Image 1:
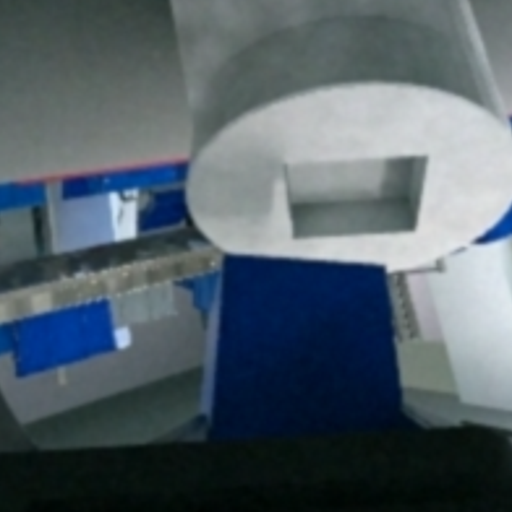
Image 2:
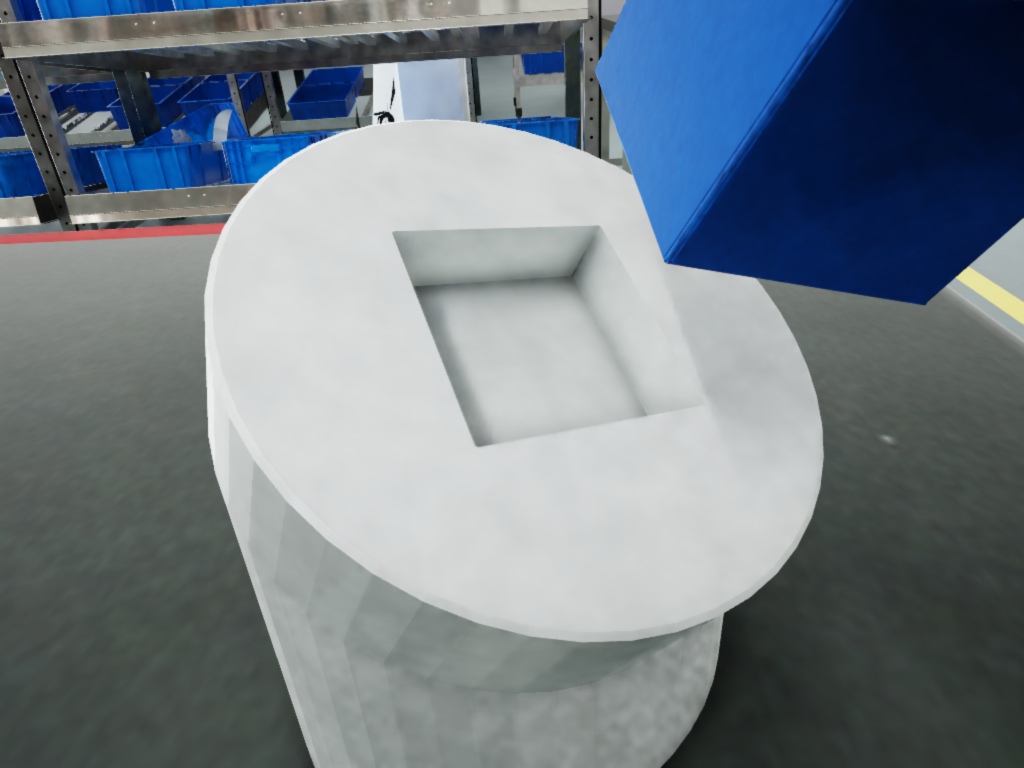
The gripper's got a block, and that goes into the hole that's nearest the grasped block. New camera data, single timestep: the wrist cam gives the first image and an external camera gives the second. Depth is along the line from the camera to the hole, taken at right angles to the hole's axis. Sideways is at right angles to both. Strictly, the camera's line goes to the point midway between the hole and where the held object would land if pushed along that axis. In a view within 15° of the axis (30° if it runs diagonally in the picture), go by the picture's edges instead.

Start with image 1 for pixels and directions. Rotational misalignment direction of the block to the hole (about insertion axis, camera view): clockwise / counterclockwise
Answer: clockwise
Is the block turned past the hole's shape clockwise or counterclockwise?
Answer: clockwise
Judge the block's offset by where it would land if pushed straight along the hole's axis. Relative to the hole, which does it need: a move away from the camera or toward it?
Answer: away
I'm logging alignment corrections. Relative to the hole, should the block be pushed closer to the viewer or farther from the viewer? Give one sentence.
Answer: It should be pushed farther from the viewer.
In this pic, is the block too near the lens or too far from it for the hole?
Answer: Too near
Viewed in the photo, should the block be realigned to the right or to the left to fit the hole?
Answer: Right
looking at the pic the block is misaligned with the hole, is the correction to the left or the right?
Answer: to the right
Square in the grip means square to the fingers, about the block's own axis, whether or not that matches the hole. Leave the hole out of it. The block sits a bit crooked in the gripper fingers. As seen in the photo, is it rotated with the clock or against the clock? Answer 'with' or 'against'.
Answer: with
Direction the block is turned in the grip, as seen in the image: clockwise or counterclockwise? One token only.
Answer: clockwise
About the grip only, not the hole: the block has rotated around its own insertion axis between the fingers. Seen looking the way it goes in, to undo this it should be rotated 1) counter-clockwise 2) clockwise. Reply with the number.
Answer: 1
